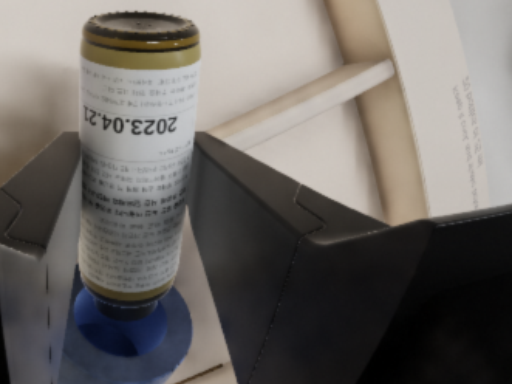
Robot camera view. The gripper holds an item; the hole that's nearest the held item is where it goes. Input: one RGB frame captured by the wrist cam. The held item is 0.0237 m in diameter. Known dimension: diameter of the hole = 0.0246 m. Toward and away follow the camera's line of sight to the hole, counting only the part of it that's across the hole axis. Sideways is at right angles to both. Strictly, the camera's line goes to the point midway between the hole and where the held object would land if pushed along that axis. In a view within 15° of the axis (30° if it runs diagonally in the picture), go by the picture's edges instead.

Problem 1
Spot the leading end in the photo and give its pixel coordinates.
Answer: (125, 299)
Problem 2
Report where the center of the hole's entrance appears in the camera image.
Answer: (121, 315)
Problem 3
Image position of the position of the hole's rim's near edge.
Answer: (102, 351)
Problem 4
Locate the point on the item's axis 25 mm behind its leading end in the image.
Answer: (131, 219)
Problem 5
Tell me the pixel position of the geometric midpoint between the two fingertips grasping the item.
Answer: (123, 154)
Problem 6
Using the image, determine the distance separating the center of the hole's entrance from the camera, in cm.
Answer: 13.2 cm
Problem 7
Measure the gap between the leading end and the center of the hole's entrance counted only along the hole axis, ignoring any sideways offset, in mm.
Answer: 3.6 mm
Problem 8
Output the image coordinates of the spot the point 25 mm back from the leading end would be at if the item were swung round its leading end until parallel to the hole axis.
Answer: (156, 235)
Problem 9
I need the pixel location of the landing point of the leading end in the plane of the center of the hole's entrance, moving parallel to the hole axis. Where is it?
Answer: (121, 306)
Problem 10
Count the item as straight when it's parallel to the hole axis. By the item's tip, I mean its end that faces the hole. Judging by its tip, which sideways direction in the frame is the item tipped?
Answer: Right
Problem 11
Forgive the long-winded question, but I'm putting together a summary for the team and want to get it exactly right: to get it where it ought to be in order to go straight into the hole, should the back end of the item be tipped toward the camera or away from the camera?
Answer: Toward
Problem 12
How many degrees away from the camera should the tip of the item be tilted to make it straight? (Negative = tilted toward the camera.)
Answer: 6.1°
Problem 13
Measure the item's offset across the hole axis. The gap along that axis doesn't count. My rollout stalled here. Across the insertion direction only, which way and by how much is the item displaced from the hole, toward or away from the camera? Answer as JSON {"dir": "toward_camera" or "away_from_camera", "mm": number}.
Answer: {"dir": "away_from_camera", "mm": 2.5}
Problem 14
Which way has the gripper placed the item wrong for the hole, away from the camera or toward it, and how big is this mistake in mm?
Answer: Away from the camera, 2.5 mm.
